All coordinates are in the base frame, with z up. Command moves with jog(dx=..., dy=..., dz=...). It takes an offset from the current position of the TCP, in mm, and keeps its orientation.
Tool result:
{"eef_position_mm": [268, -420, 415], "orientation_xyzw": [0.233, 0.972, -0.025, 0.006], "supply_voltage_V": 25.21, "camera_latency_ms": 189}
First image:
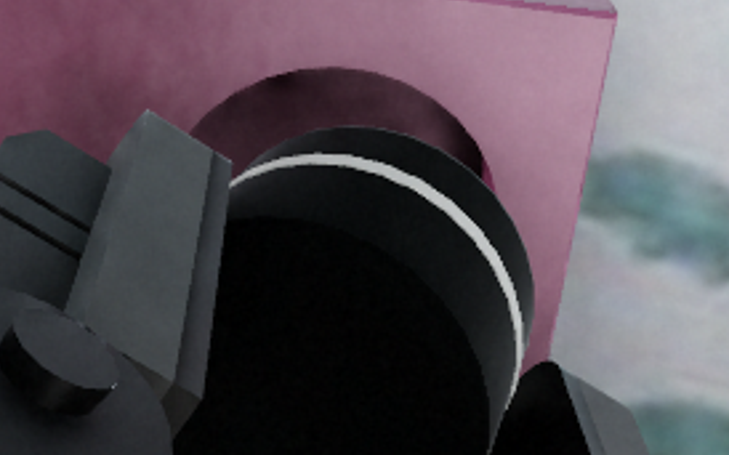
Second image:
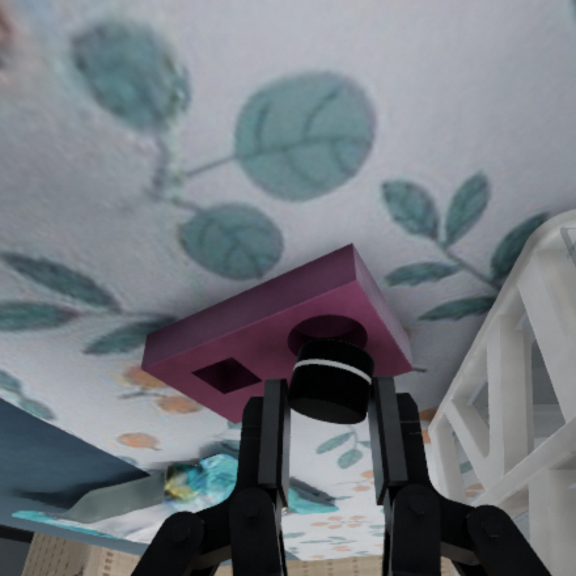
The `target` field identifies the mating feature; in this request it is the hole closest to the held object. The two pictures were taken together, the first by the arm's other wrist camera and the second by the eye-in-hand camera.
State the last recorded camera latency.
189 ms
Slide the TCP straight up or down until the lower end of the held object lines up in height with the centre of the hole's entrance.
jog(dx=0, dy=0, dz=-7)
